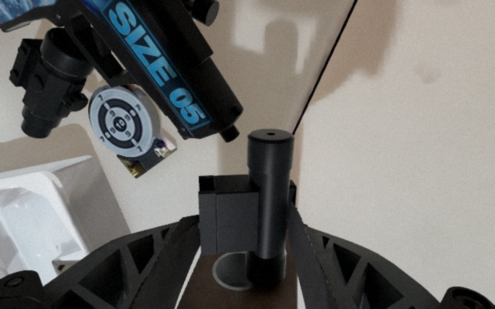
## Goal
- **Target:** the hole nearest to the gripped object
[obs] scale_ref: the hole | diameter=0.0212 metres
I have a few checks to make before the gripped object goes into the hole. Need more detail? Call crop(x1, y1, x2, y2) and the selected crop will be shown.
crop(130, 99, 340, 309)
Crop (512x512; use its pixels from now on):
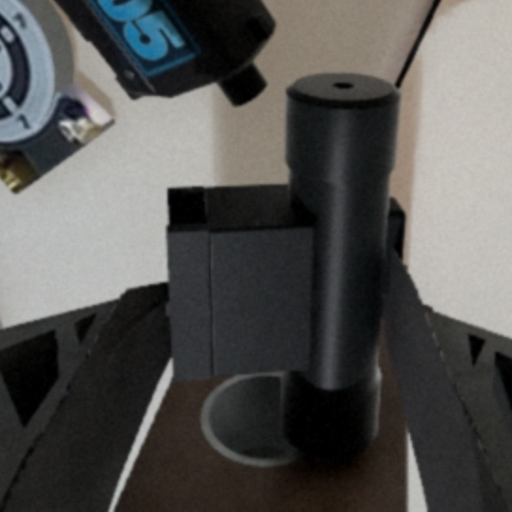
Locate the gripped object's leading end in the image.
(328, 427)
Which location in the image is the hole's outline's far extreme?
(269, 375)
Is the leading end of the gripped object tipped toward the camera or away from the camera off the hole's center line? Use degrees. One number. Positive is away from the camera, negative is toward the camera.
-2
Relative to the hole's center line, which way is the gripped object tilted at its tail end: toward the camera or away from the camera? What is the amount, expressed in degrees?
2° away
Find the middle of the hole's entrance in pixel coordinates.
(266, 414)
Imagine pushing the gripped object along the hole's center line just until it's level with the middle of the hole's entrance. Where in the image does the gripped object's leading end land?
(328, 433)
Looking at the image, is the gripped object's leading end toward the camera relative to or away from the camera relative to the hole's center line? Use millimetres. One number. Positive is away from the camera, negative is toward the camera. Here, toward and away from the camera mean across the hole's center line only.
-4.1
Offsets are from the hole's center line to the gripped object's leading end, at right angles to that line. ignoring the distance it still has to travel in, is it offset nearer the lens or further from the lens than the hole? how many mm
nearer the lens, 4.1 mm
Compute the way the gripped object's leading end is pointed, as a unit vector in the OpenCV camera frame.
[-0.01, 0.94, 0.34]
